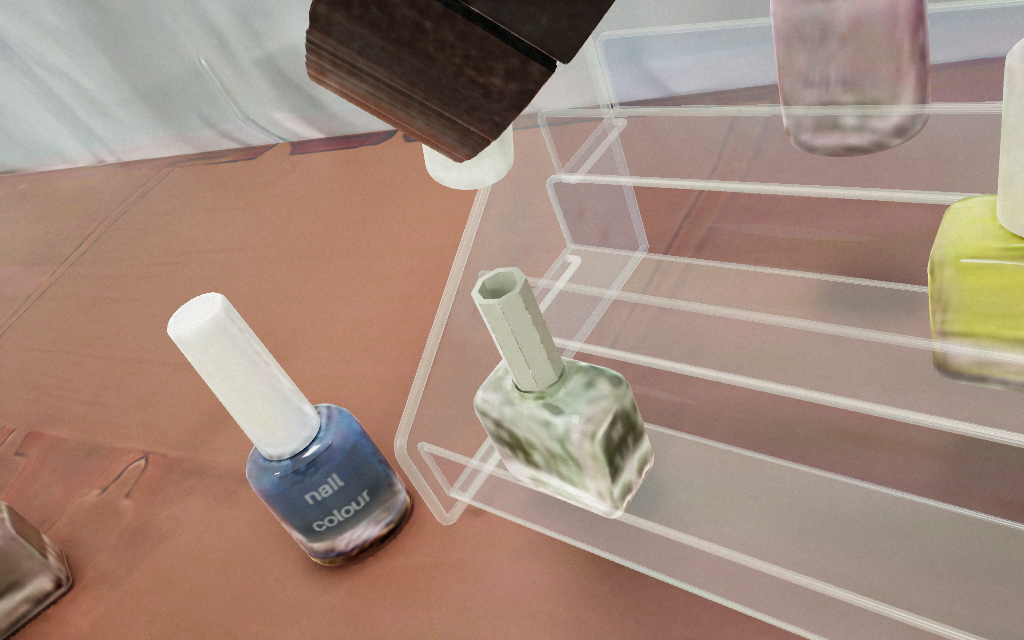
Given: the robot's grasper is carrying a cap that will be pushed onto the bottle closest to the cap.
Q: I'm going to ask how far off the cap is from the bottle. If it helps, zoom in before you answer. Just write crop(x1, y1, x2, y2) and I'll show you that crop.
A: crop(380, 140, 670, 430)
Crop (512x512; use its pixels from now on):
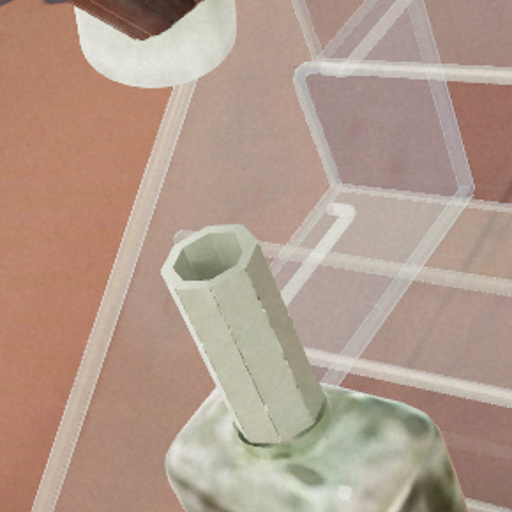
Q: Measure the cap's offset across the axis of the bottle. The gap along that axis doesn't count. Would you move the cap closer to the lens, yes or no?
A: No
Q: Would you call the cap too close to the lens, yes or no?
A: Yes
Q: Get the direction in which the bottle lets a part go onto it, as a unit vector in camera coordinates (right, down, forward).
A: [0.33, 0.72, 0.60]
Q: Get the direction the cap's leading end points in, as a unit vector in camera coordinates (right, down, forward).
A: [0.04, 0.59, 0.80]
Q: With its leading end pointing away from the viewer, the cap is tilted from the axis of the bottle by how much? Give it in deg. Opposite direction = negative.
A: 17.9
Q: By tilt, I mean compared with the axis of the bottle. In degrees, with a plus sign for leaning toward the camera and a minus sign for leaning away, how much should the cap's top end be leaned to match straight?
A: -17.9°
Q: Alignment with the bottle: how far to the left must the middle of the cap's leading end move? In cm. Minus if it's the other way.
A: 0.49
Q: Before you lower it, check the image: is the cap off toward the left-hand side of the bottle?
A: No
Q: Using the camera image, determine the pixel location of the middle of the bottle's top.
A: (208, 256)
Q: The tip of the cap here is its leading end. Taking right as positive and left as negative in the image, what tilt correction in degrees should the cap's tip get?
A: 12.5°
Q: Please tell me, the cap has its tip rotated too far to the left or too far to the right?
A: Too far to the left.
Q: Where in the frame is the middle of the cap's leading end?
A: (158, 32)
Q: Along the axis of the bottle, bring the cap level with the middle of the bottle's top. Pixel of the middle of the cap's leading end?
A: (253, 255)
